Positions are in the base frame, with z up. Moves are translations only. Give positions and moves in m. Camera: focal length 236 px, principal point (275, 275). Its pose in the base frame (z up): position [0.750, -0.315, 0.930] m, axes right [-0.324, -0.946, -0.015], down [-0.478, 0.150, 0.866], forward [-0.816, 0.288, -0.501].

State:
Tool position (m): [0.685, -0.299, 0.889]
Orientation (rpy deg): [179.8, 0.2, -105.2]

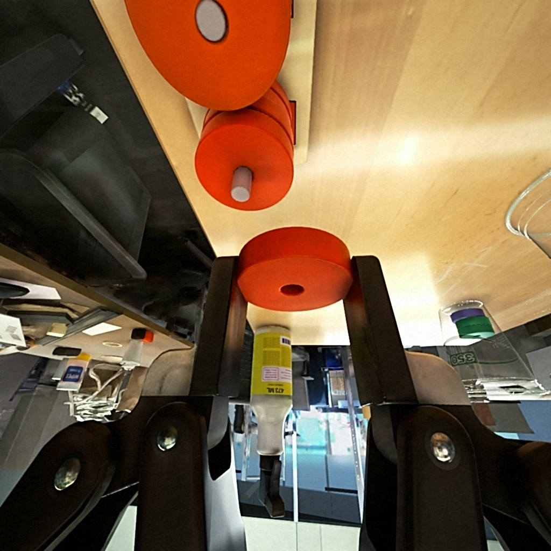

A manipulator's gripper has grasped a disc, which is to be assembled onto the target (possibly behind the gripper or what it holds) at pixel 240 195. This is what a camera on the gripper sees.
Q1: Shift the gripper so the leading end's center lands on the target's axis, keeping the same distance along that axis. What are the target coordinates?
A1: [0.699, -0.284, 0.889]
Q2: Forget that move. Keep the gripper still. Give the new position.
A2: [0.685, -0.299, 0.889]
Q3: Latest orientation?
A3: [179.8, 0.2, -105.2]
